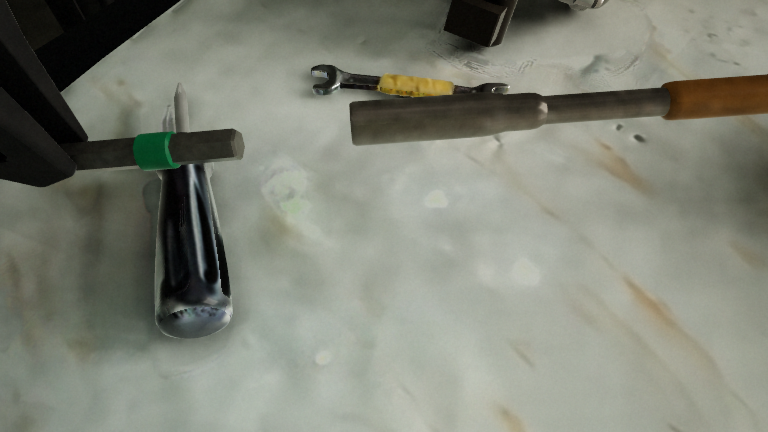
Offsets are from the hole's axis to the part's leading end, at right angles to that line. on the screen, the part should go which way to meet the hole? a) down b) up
b
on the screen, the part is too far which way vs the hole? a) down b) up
a
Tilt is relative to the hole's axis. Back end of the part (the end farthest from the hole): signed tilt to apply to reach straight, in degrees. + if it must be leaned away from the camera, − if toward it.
-6°
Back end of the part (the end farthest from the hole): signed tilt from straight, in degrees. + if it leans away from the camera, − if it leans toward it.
6°
